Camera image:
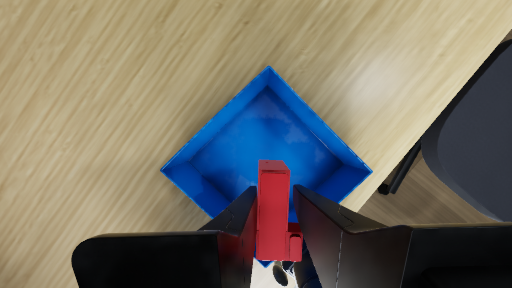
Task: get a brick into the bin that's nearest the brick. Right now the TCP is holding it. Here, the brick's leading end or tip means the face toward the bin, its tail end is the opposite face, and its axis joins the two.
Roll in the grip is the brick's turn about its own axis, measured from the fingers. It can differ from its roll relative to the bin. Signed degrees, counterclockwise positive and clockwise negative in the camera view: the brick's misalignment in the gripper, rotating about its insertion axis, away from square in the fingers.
-3°

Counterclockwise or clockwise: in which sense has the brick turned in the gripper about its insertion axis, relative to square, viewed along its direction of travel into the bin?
Clockwise

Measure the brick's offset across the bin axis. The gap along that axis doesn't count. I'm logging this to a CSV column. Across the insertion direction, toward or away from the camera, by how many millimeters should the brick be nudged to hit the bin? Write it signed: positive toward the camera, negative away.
14.1
